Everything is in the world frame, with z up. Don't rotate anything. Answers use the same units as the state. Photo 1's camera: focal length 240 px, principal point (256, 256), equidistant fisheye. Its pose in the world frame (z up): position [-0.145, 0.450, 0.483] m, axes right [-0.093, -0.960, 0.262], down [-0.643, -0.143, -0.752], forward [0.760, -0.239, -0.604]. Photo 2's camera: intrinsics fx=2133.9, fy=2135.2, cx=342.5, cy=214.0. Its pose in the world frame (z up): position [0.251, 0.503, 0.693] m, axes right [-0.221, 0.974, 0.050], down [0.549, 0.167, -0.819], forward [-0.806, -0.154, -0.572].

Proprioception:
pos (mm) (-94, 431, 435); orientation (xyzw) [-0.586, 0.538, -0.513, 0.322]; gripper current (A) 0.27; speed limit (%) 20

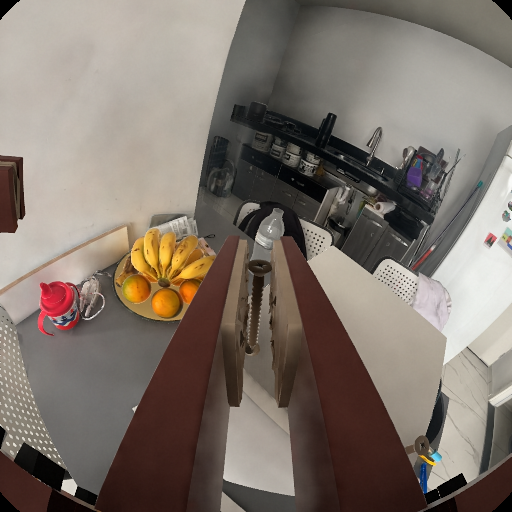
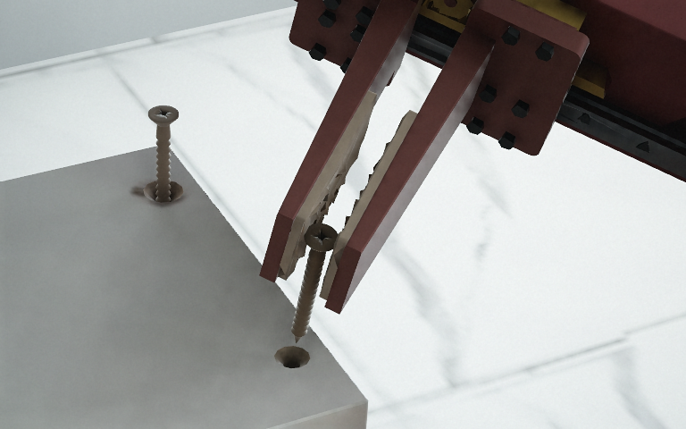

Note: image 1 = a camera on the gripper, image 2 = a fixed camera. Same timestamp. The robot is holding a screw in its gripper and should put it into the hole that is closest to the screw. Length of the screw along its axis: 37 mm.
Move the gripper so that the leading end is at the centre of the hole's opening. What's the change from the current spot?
(2, 0, -2)
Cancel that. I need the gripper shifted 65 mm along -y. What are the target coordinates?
(-94, 366, 435)
